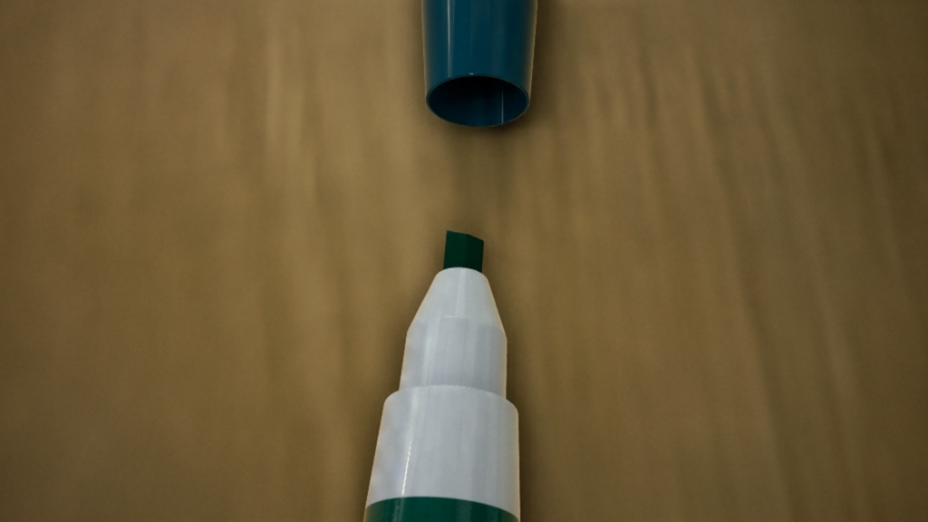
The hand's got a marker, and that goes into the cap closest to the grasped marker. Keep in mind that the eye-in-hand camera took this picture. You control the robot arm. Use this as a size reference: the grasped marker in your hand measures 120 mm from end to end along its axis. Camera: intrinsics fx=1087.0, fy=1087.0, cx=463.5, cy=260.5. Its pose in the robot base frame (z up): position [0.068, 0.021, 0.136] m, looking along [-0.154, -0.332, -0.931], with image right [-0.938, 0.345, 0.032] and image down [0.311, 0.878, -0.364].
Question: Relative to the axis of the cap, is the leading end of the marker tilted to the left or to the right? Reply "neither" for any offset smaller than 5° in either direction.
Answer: neither
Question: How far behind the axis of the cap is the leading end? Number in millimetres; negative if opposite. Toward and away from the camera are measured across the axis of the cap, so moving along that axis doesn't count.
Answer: 0.9
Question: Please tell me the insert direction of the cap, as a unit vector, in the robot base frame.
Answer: [-0.36, -0.93, -0.01]
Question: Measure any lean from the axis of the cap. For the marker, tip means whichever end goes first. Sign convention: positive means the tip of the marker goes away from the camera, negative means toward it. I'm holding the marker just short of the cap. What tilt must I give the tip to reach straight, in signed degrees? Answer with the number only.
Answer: -6.3
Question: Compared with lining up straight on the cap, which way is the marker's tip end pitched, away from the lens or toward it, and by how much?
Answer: Away from the lens, 6.3°
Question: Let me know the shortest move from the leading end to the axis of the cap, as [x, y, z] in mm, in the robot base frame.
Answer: [-1.6, 0.6, 1.0]
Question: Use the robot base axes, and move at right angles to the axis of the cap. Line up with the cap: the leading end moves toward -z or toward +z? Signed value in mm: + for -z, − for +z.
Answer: -1.0
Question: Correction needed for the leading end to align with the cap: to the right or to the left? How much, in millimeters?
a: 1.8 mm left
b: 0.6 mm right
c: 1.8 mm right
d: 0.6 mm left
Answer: c
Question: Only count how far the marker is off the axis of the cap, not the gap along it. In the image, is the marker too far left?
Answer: Yes
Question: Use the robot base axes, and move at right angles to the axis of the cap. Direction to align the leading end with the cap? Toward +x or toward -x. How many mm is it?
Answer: -x, 1.6 mm
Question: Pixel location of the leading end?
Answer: [461, 229]
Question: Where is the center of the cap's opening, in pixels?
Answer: [477, 102]
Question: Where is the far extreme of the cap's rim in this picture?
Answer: [476, 126]
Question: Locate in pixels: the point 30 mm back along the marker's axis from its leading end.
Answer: [442, 456]
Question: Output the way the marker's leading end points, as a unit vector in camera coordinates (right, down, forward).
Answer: [0.07, -0.88, 0.47]
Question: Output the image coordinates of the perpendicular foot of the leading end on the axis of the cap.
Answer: [475, 226]
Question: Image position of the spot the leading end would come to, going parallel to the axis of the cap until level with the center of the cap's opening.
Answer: [464, 105]
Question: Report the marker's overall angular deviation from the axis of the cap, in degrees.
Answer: 6.9°
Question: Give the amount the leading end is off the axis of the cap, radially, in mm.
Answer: 2.0 mm
